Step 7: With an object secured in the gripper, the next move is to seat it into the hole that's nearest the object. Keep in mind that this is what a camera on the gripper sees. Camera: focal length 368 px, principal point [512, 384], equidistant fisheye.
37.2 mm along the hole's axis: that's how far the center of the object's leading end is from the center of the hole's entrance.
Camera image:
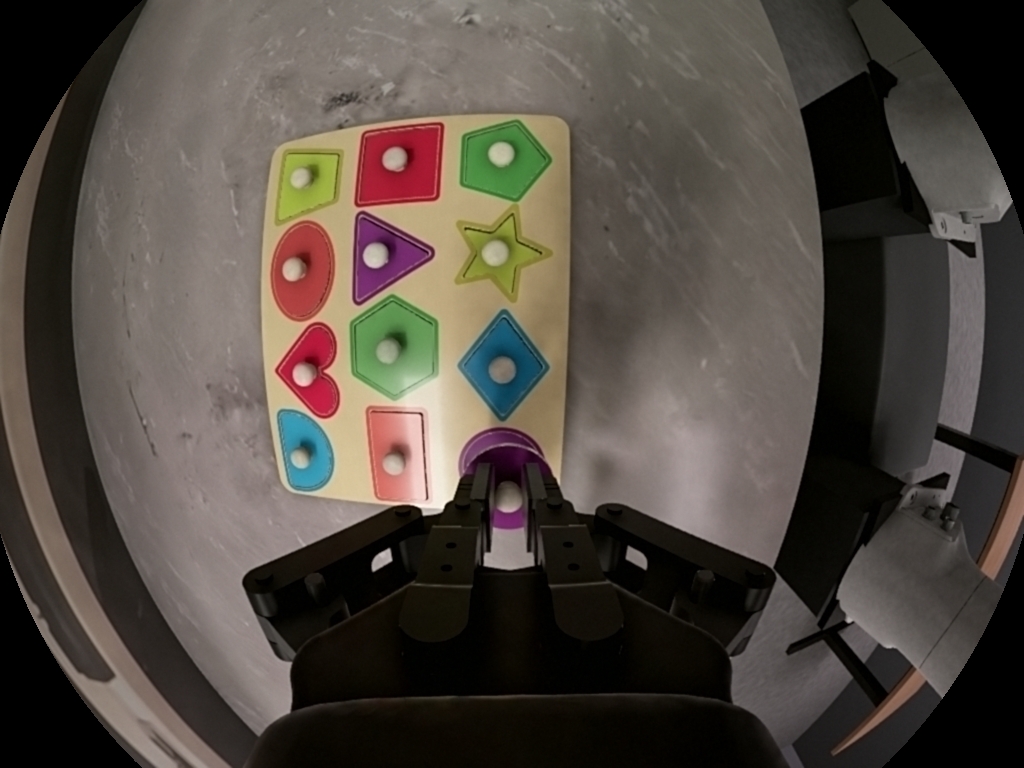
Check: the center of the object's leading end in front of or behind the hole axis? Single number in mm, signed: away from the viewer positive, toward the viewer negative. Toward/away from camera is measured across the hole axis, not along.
-8

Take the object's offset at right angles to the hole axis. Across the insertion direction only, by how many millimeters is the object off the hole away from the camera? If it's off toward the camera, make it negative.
-8 mm

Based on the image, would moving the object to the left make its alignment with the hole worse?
No

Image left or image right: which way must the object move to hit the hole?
Image left
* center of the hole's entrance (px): [502, 468]
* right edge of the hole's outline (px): [541, 470]
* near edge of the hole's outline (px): [503, 432]
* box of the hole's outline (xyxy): [464, 432, 540, 502]
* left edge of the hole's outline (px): [463, 466]
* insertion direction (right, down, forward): [0.00, -0.20, 0.98]
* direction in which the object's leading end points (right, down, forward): [0.00, -0.16, 0.99]
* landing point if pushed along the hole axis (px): [509, 455]
